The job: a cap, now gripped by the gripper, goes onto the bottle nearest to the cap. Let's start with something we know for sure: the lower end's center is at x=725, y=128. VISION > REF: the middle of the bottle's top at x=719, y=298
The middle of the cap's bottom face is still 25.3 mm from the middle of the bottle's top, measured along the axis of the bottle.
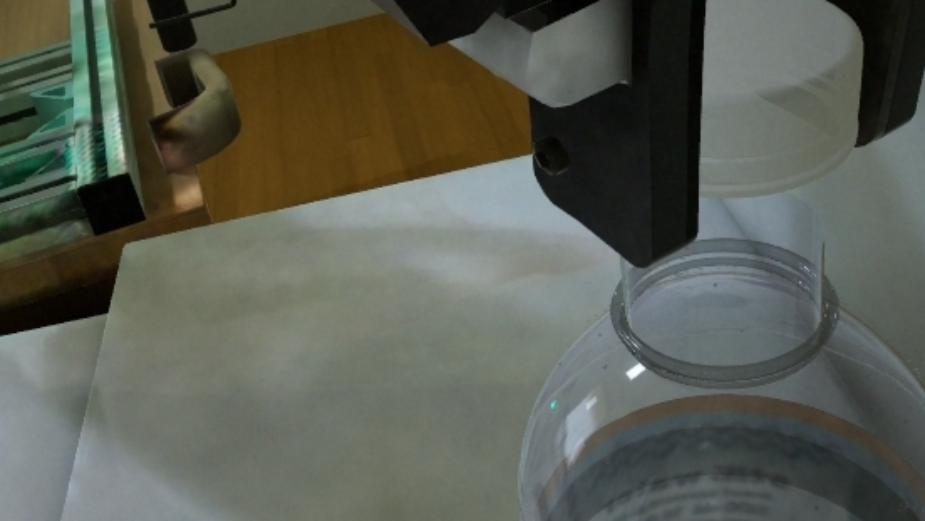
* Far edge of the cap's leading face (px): x=723, y=68
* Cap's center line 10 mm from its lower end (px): x=727, y=54
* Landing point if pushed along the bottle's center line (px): x=730, y=293
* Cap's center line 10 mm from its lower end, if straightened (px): x=723, y=53
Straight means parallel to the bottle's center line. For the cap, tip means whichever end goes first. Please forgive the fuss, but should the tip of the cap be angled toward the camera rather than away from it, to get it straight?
Yes
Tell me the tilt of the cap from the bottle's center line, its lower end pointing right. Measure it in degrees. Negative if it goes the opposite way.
-3
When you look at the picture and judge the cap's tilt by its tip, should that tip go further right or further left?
The tip should go further right.
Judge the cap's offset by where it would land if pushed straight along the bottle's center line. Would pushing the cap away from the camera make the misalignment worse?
Yes
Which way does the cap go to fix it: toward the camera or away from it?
Toward the camera, 1.0 mm.
